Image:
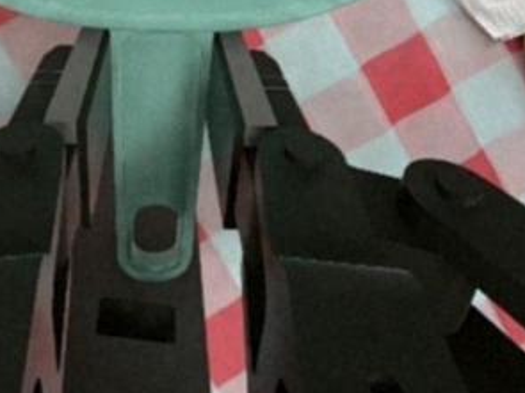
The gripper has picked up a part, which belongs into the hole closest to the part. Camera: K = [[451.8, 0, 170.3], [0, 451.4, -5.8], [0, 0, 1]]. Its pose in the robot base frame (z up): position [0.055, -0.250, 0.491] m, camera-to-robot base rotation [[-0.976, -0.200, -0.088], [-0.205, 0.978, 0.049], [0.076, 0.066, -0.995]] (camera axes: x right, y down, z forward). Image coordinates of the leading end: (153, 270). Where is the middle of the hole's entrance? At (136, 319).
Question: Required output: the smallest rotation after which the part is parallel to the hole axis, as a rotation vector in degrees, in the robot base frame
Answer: [0, -3, -10]
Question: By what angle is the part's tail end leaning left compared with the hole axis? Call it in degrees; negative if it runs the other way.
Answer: 9.9
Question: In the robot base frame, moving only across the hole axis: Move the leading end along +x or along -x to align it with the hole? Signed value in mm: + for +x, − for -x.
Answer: 1
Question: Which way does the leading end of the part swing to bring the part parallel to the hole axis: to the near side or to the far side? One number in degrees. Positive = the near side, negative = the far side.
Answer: 2.2
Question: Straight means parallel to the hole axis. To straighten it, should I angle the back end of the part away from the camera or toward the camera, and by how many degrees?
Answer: Away from the camera, 2.2 degrees
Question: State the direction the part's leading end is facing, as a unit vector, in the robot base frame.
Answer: [-0.18, 0.93, -0.30]
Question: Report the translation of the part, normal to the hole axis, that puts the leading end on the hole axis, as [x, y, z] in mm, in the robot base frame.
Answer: [0.7, -0.2, -0.6]
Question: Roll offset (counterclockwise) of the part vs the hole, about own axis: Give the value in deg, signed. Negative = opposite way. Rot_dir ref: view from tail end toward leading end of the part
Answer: 0.3
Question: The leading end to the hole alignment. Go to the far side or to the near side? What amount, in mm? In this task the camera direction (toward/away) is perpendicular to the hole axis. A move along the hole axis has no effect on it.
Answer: 0 mm
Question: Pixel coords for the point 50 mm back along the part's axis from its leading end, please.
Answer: (158, 124)
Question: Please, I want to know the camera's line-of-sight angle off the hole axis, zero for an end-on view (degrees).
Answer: 33.7°
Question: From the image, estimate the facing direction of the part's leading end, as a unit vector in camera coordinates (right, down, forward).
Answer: [-0.04, 0.93, 0.36]
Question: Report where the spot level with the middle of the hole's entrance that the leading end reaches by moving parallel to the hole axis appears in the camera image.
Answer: (139, 321)
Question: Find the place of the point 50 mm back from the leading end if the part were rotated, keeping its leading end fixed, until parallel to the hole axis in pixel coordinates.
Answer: (194, 128)
